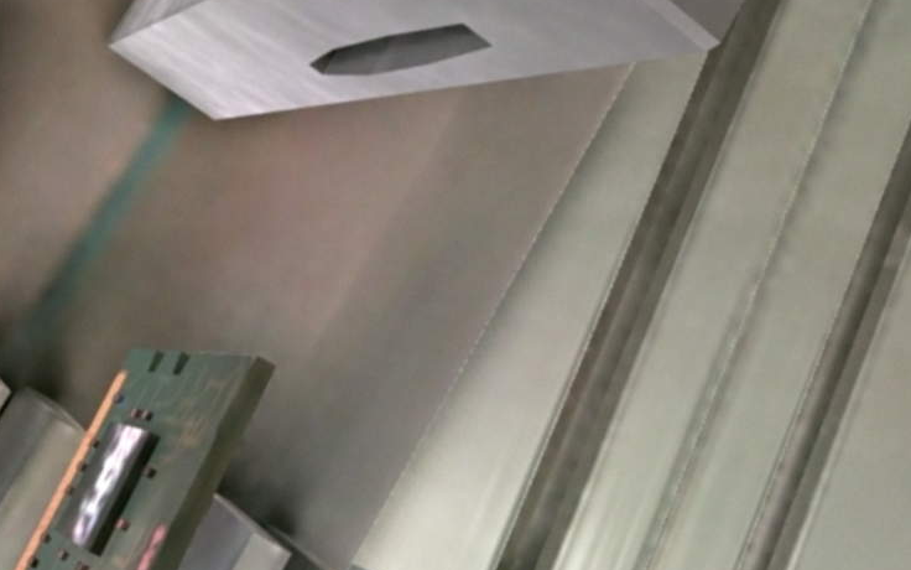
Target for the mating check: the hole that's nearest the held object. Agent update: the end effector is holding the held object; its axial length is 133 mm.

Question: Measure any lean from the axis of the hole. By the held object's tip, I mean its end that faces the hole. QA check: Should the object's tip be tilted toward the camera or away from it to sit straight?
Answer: The tip should be tilted 6.3° toward the camera.

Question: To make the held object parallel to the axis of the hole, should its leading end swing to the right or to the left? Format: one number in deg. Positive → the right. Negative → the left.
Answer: 4.4

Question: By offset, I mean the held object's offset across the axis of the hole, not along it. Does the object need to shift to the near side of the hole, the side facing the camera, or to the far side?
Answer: near

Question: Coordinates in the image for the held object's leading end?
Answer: [193, 355]

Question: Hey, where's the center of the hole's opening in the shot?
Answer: [385, 55]

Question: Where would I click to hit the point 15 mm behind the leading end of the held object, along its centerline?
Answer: [102, 534]

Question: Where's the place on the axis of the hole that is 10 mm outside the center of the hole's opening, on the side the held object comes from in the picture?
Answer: [320, 161]

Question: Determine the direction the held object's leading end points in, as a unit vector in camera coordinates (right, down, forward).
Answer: [0.43, -0.86, 0.28]

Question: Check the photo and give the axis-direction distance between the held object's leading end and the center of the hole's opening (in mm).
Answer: 27.6 mm

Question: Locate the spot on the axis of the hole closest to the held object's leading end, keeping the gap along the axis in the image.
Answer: [200, 358]

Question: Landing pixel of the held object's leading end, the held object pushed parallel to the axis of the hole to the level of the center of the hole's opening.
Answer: [370, 63]

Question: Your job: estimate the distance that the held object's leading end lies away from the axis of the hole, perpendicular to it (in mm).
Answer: 4.2 mm
